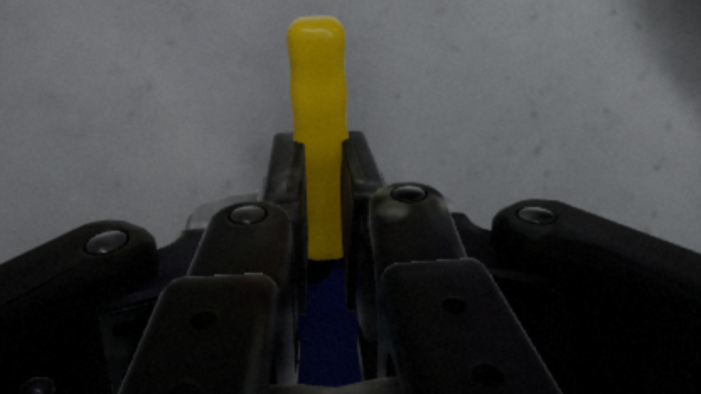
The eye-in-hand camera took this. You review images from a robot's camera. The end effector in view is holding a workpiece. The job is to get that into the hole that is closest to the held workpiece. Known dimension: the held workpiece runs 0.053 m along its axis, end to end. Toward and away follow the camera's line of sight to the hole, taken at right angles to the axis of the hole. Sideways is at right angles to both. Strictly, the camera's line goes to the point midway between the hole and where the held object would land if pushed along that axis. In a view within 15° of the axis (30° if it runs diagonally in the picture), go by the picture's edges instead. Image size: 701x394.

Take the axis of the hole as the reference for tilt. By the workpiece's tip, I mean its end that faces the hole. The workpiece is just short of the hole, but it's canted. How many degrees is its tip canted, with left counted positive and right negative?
+17°

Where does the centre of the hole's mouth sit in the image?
(301, 261)

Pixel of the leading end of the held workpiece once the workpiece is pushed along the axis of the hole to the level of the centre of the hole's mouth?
(328, 255)

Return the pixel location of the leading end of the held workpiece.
(326, 251)

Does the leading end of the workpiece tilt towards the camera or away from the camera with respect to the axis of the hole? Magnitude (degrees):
8 deg towards

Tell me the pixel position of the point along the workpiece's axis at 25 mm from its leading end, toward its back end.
(321, 148)

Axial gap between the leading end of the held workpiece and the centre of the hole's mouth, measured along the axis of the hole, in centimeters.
0.15 cm

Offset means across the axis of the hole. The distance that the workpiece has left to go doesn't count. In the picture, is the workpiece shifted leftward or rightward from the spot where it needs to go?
It's shifted rightward.

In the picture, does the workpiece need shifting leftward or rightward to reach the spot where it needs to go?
It needs shifting leftward.
